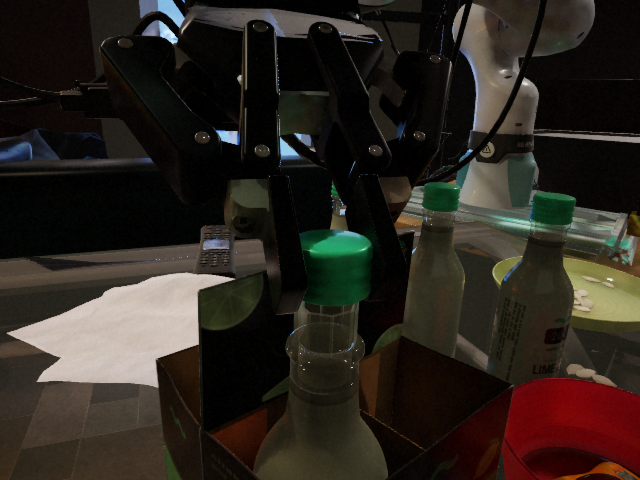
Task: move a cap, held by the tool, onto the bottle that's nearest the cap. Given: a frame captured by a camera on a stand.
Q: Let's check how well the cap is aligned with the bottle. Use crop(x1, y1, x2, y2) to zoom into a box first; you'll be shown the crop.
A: crop(270, 210, 400, 340)
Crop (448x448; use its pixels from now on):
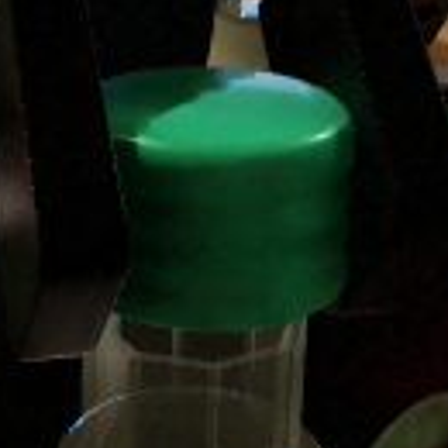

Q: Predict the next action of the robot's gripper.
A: Move the cap 3.8 mm towards the camera. Then push it straight on.

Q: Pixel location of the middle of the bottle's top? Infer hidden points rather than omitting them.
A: [196, 316]

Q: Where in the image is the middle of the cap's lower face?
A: [205, 275]

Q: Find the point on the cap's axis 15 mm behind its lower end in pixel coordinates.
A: [211, 122]

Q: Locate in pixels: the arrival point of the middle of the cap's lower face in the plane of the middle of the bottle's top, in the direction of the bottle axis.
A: [204, 299]

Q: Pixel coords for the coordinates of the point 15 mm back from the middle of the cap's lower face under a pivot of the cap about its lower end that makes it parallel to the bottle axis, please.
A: [211, 122]
